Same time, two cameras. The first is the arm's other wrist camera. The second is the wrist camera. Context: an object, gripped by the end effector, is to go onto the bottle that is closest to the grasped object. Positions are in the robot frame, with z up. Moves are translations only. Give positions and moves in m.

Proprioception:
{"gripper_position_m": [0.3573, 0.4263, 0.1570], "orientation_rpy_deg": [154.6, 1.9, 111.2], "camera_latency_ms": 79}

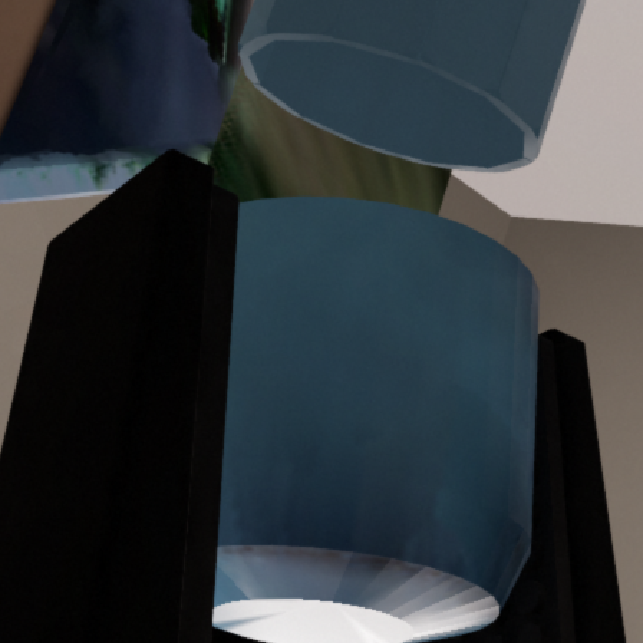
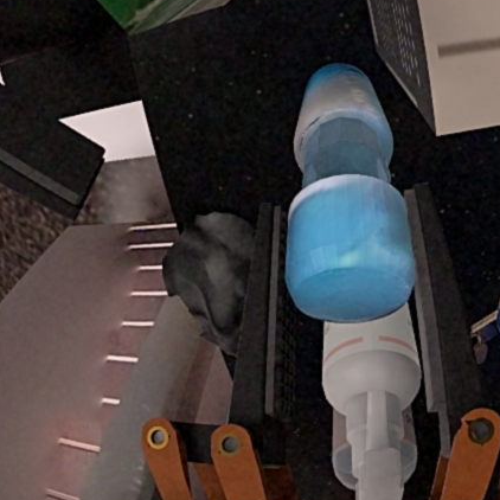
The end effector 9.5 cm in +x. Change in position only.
[0.0950, 0.0000, 0.0000]
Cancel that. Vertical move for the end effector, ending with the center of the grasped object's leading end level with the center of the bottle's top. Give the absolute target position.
[0.3573, 0.4263, 0.1368]
